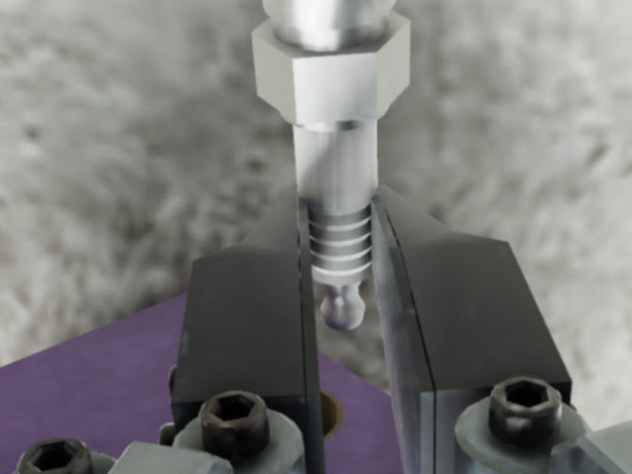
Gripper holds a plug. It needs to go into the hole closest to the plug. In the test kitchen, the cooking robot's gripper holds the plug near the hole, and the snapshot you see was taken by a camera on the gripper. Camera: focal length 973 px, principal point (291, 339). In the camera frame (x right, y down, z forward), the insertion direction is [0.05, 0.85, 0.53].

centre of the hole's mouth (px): (285, 415)
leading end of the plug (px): (343, 318)
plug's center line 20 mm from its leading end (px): (338, 201)
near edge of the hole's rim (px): (285, 448)
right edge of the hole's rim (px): (338, 413)
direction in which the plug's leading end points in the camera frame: [0.07, 0.76, 0.65]
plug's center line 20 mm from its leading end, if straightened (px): (339, 190)
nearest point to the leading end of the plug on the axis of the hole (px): (279, 328)
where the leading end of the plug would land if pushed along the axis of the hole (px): (346, 404)
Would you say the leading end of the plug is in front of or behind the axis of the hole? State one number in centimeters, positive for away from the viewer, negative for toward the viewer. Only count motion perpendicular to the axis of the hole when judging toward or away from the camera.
+0.20
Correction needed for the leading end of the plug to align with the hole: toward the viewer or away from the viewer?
toward
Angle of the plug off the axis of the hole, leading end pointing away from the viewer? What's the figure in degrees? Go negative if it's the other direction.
+8.9
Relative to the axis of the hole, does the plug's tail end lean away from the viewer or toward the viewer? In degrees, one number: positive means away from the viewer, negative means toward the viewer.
-8.9
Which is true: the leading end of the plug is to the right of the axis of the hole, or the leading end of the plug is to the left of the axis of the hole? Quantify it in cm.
0.93 cm right
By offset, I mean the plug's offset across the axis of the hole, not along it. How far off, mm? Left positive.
-9.3 mm
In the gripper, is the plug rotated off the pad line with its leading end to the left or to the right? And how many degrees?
0.4° right
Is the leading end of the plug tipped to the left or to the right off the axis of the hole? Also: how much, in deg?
0.9° right
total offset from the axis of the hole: 0.95 cm
